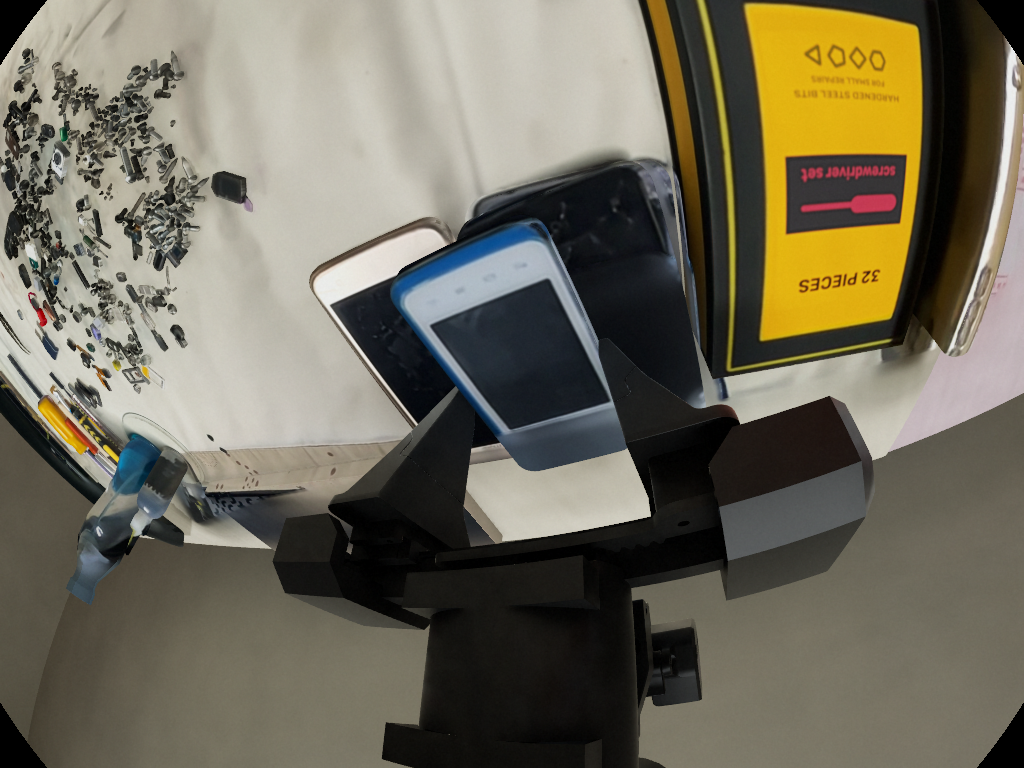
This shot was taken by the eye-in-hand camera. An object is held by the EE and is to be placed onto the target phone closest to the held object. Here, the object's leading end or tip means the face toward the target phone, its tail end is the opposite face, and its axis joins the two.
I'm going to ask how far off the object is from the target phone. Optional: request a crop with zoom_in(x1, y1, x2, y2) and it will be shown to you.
zoom_in(190, 0, 820, 630)
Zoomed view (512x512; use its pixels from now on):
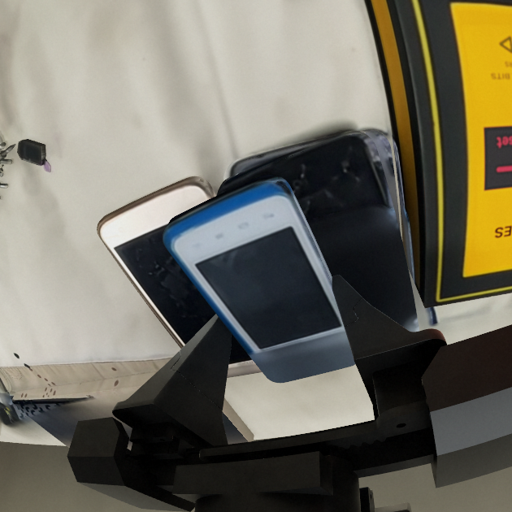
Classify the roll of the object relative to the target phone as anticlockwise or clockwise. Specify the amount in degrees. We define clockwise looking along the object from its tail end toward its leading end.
0.9° anticlockwise
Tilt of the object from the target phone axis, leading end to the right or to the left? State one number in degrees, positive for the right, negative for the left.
-0.5
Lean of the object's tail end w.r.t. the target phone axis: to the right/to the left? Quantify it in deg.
0.5° right
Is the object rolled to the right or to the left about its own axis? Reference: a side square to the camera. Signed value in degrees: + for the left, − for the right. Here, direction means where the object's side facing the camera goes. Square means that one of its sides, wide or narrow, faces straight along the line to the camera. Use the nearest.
26.4
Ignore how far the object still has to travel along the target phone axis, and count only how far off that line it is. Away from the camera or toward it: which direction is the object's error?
Away from the camera.
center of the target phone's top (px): (338, 278)
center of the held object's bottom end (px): (276, 294)
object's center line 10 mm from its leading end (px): (276, 307)
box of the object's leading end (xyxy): [160, 166, 362, 373]
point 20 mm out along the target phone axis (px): (342, 304)
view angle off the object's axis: 40.7°
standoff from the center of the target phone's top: 6.1 mm
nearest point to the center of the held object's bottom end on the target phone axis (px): (339, 286)
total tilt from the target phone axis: 0.6°
